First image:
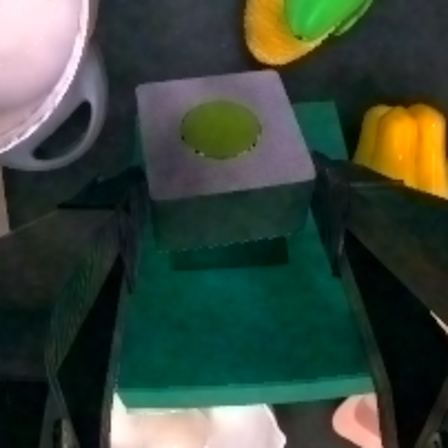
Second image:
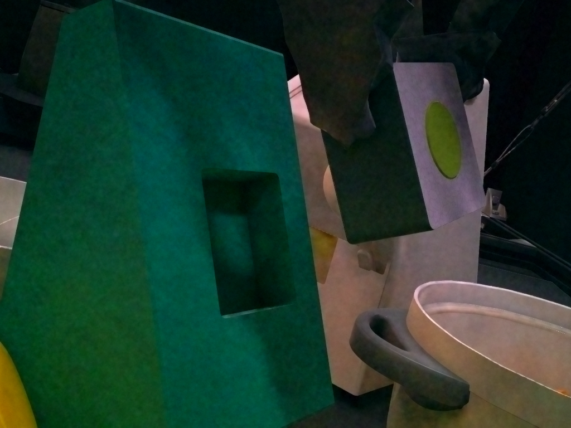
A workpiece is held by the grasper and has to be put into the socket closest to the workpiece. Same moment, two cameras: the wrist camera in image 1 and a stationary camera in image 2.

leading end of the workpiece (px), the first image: [218, 185]
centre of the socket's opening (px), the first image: [228, 217]
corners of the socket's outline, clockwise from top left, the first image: [171, 175], [281, 168], [293, 263], [168, 271]
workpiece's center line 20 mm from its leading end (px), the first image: [220, 131]
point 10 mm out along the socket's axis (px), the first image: [227, 198]
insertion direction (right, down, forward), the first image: [0.09, 0.73, 0.68]
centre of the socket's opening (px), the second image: [252, 240]
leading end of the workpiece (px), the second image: [364, 159]
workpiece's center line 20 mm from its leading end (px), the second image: [439, 141]
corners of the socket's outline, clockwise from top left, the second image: [200, 167], [278, 173], [297, 303], [221, 319]
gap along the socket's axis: 35.0 mm
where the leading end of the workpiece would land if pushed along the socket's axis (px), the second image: [247, 185]
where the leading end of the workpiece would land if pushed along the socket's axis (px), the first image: [225, 257]

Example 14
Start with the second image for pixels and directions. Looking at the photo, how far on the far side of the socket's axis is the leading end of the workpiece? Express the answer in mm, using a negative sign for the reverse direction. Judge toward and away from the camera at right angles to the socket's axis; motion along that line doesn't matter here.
3.2

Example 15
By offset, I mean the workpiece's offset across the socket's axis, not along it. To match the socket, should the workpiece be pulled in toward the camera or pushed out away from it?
Pulled in

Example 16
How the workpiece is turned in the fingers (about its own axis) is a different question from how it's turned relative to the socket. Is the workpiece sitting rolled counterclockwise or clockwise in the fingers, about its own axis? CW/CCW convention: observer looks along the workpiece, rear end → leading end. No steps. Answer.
counterclockwise

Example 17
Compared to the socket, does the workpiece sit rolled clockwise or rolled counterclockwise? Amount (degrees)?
counterclockwise, 8.3 degrees

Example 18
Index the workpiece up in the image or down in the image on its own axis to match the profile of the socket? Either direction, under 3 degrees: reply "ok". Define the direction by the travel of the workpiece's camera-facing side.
up

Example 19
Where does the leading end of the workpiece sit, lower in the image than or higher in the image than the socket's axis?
higher

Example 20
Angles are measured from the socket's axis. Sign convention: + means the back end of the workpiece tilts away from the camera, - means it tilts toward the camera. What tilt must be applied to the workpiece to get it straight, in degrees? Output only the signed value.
+4.1

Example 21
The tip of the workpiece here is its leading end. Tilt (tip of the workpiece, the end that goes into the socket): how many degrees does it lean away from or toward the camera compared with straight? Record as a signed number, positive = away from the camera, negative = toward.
4.1°

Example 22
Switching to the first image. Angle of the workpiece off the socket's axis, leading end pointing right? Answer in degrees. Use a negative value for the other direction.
-4.2

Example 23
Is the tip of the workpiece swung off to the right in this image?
No.

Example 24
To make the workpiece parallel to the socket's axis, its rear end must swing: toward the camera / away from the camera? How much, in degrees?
away, 0.9 degrees
